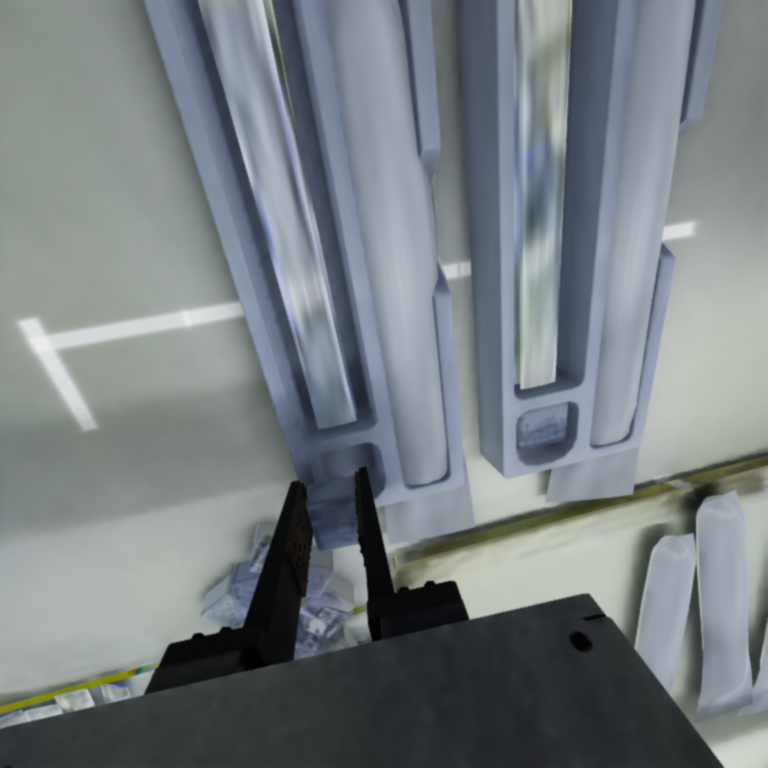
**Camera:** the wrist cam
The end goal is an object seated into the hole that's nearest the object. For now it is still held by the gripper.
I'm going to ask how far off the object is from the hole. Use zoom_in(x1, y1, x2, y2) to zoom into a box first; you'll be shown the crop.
zoom_in(250, 410, 430, 590)
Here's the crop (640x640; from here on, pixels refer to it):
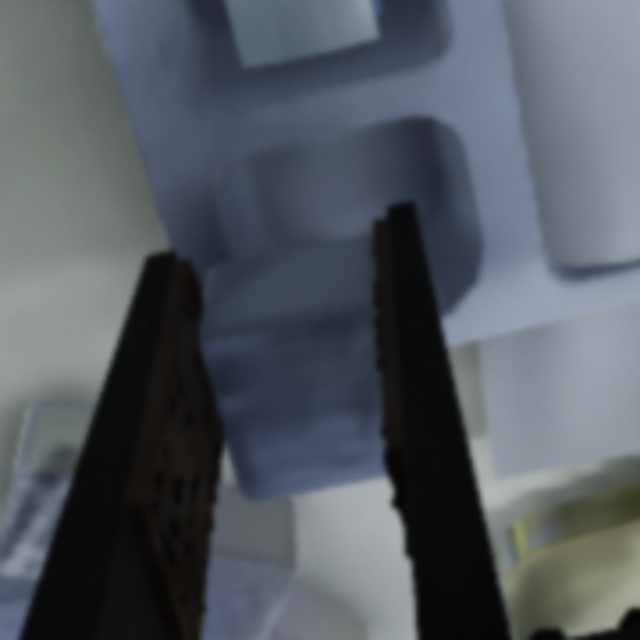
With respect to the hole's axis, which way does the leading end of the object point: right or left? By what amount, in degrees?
3.0° right
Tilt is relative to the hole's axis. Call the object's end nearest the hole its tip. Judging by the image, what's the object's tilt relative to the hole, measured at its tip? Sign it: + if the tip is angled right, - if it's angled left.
3.0°
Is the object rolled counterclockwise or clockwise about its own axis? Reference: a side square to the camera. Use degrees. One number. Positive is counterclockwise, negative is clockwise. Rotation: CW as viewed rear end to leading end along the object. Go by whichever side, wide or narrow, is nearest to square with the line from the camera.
11.8
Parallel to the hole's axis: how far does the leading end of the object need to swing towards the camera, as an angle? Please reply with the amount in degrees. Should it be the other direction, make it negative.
0.6
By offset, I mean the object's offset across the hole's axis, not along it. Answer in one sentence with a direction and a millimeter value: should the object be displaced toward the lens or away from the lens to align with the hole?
It should be displaced 14 mm toward the lens.
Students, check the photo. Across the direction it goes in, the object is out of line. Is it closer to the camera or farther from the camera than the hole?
Farther
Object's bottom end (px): (315, 325)
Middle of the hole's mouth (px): (353, 234)
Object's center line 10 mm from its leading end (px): (314, 373)
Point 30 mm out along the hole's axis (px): (370, 378)
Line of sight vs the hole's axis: 37.7°
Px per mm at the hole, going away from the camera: 5.4
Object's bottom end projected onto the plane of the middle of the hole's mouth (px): (314, 313)
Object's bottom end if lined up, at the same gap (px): (354, 245)
